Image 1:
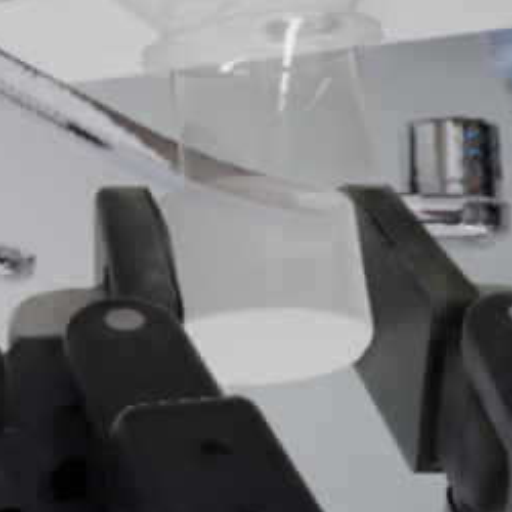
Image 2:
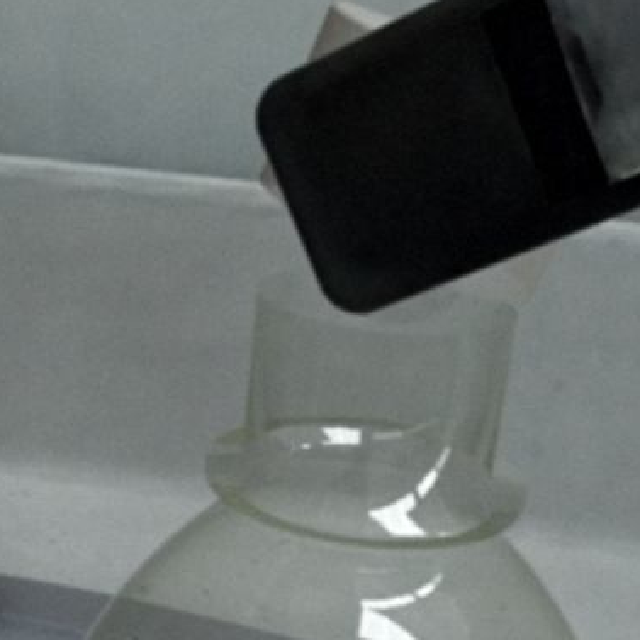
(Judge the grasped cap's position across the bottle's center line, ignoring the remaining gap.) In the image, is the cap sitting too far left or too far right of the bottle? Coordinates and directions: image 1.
Left
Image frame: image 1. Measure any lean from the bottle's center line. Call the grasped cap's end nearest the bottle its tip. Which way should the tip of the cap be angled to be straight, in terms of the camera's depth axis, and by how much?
Toward the camera, 18.2°
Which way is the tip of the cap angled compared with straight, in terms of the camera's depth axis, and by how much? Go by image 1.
Away from the camera, 18.2°
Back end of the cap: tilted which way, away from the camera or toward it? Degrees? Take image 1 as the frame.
Toward the camera, 18.2°
